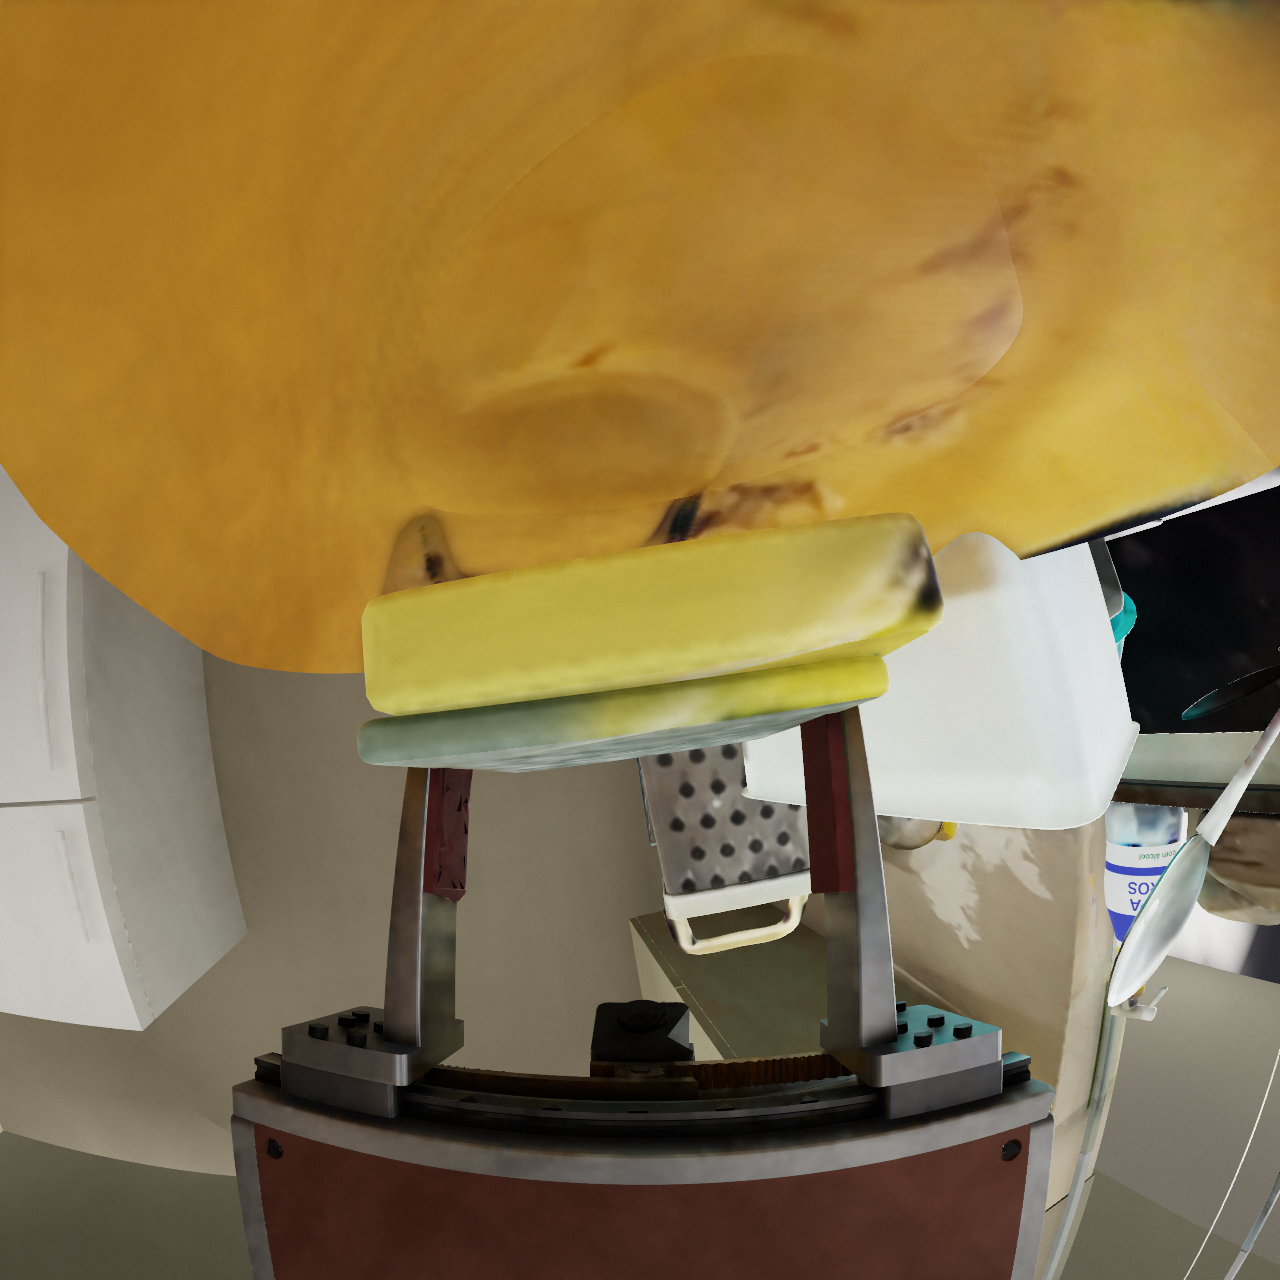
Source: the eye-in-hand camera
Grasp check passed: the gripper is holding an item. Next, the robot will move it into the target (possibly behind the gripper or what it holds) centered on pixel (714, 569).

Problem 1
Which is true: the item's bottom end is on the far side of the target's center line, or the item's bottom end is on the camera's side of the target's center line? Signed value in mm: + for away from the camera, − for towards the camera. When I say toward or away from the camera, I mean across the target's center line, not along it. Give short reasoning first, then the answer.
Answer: Leading end at (643, 637), target at (714, 569)
Gap along the axis ≈ 10.1 mm
Pushed straight in, it lands at (636, 592)
Its miss has a component of 11.0 px away from the camera
Scale that way ≈ 0.76 px/mm
Offset = 11.0 / 0.76 = 14.5 mm
So: 14.5
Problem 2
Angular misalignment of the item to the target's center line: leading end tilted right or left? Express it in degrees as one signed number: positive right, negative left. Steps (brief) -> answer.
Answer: Leading end at (643, 637)
20 mm back along its center line: (657, 726)
If it were straight, that would be at (656, 726)
The difference has a component of 1.8 px right
At about 4.56 px/mm, that's 1.8 / 4.56 = 0.4 mm
Its tail end leans asin(0.4 / 20) = 1° that way, so its leading end points left
So: -1
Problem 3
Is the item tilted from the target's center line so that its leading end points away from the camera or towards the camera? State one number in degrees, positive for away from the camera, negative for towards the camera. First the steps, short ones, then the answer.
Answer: If it were straight, the item would be seen about 85° from end-on
It's seen about 78° from end-on
Its tail end leans 85 - 78 = 7° towards the camera, so its leading end points away from the camera
So: 7
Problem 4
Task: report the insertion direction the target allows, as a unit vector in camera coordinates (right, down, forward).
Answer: [-0.15, -0.99, 0.08]
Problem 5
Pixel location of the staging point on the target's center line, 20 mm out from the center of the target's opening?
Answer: (730, 668)
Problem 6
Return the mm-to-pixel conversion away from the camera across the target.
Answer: 0.9
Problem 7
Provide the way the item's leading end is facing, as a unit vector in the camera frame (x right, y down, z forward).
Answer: [-0.15, -0.97, 0.20]
